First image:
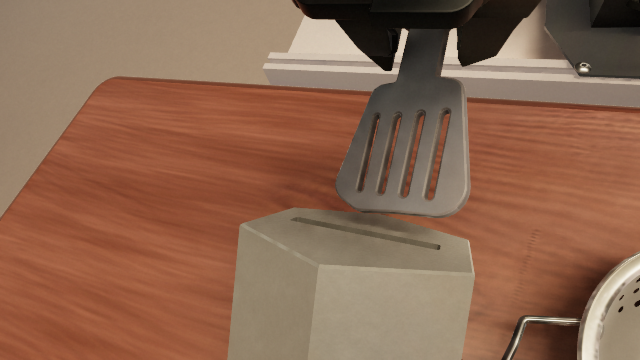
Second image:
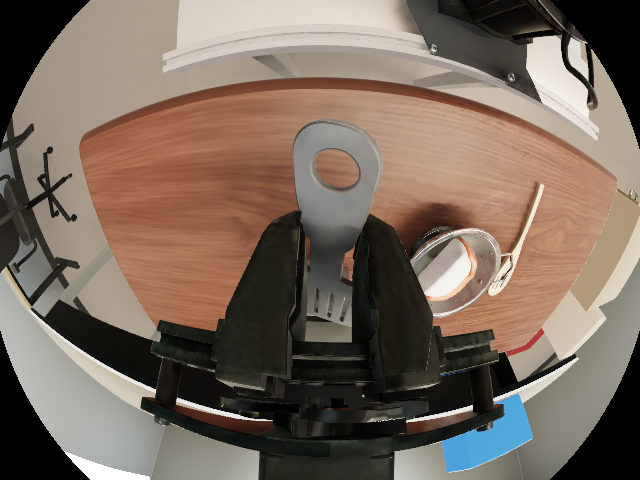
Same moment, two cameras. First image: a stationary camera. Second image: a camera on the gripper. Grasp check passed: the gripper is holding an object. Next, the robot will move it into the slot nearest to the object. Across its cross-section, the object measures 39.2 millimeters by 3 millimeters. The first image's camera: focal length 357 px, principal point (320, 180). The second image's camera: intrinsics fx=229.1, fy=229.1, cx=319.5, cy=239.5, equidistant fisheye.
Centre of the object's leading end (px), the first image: (388, 216)
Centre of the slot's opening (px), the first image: (361, 231)
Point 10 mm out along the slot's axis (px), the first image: (365, 196)
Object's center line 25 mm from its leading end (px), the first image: (407, 130)
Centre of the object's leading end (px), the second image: (322, 316)
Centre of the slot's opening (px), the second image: (310, 316)
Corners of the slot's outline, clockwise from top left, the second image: (274, 308), (347, 311), (347, 322), (273, 319)
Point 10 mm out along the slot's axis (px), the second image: (309, 314)
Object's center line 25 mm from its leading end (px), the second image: (324, 293)
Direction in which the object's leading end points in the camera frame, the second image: [-0.03, 0.69, 0.72]
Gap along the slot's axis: 6 mm
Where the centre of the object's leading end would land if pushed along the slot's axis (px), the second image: (322, 317)
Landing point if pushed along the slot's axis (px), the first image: (386, 237)

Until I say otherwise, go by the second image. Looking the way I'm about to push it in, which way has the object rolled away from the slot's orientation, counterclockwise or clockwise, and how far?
Clockwise, 20°.

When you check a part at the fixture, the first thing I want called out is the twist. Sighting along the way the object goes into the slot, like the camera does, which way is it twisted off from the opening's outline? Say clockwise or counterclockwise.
clockwise

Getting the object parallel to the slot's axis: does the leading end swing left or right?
Right

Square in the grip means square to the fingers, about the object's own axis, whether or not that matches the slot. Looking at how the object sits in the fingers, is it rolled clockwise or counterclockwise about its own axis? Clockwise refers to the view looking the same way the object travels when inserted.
Clockwise

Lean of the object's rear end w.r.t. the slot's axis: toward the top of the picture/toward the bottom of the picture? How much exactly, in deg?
19 degrees up

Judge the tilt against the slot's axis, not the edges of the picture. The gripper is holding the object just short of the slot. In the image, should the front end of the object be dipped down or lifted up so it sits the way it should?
up
